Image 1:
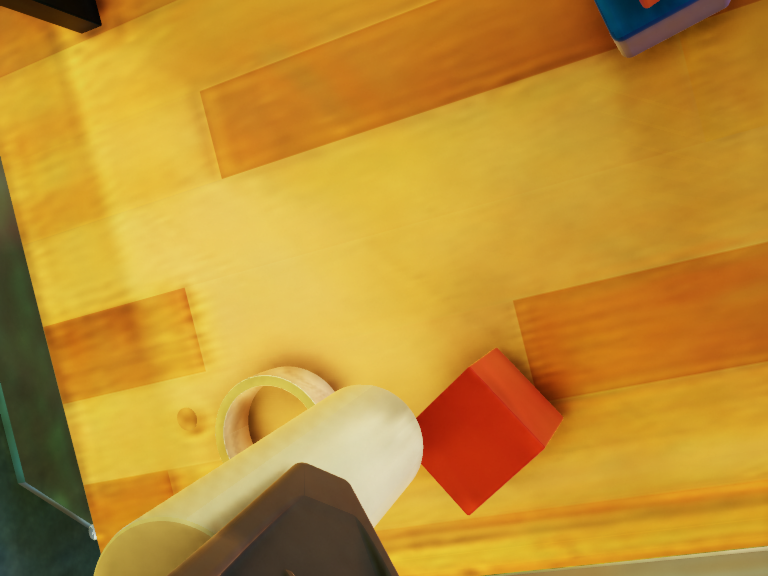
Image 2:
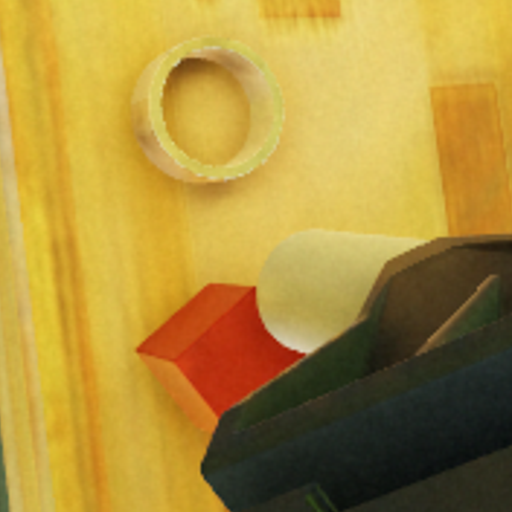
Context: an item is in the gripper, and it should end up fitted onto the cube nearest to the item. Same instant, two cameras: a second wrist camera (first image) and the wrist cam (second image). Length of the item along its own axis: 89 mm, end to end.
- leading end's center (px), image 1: (367, 441)
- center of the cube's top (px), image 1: (468, 442)
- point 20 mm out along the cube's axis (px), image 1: (445, 464)
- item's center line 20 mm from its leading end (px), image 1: (339, 466)
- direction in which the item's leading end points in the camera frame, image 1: [0.29, -0.11, 0.95]
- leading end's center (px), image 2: (310, 289)
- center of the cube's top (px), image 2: (249, 365)
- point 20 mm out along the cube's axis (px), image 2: (286, 373)
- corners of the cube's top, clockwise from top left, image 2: (172, 361), (256, 284), (319, 368), (242, 448)
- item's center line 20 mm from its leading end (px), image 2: (352, 298)
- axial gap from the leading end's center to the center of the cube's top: 21 mm
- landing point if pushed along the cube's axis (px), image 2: (272, 287)
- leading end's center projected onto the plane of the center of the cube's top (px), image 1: (396, 421)
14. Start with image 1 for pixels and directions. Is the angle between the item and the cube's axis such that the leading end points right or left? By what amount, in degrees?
left, 4°
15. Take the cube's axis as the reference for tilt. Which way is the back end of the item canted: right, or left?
It's canted right.
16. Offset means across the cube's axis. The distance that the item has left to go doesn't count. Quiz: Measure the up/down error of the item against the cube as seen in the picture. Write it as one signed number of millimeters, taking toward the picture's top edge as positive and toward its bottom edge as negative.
+4 mm
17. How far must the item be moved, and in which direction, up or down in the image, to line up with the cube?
4 mm down
